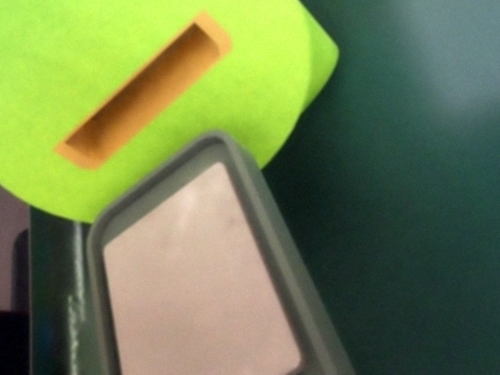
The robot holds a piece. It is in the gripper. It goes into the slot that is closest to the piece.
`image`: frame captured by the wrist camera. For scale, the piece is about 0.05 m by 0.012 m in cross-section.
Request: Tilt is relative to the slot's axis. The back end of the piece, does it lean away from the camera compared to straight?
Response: Yes

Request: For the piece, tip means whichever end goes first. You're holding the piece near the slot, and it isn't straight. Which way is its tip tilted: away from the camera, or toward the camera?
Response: toward

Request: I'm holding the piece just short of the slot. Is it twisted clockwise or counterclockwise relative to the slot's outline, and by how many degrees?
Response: Clockwise, 2 degrees.

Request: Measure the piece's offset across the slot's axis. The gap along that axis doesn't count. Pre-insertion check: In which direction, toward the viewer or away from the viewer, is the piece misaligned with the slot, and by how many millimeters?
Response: Away from the viewer, 15.2 mm

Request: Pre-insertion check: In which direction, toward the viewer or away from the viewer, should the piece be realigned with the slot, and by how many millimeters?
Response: Toward the viewer, 15.2 mm

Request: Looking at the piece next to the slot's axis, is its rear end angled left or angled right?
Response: right

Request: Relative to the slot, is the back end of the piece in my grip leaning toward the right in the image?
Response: Yes

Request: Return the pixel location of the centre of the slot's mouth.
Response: (143, 97)

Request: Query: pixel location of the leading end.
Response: (163, 180)

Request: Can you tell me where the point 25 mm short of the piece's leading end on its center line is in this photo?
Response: (185, 258)

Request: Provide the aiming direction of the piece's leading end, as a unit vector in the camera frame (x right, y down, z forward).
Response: [-0.24, -0.63, 0.74]

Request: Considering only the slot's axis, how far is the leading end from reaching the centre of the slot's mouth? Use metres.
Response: 0.0186 m

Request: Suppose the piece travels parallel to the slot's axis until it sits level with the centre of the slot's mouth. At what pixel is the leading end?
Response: (153, 139)

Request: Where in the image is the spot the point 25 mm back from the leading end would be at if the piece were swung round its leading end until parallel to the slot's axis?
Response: (180, 251)
